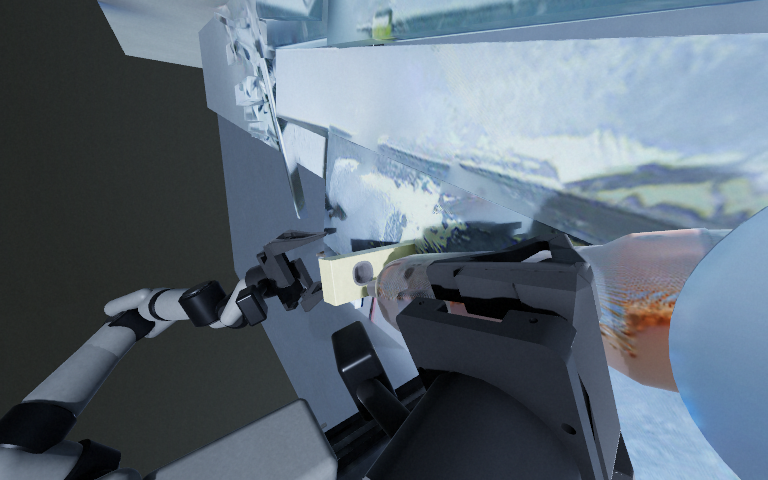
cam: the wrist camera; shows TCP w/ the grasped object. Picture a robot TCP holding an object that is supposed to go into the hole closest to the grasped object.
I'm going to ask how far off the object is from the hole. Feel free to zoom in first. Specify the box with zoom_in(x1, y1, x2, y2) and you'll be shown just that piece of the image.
zoom_in(330, 250, 430, 350)
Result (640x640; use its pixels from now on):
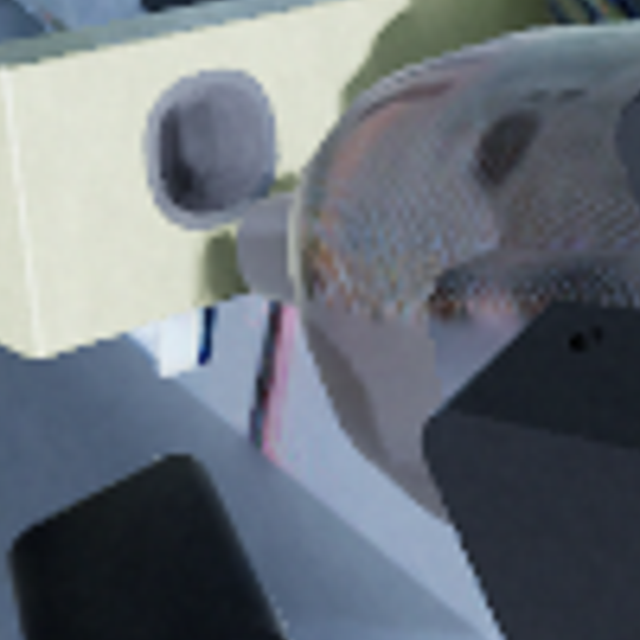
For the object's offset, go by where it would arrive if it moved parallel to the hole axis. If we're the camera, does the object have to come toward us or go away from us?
toward us
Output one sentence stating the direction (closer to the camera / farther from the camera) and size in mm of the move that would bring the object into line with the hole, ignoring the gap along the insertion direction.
Move it 8.7 mm closer to the camera.
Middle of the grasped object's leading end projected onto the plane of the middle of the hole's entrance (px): [237, 235]
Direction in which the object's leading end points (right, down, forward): [-0.68, 0.09, 0.73]
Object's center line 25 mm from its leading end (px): [384, 252]
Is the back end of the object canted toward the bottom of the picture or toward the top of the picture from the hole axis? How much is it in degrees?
7° up
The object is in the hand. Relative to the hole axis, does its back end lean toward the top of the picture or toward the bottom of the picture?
Up
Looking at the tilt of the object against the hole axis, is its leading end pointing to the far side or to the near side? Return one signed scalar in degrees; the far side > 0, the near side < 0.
-4
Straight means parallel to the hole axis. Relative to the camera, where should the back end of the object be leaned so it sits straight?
Toward the camera
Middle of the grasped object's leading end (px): [275, 245]
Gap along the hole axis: 11.0 mm
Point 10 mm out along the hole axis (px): [246, 155]
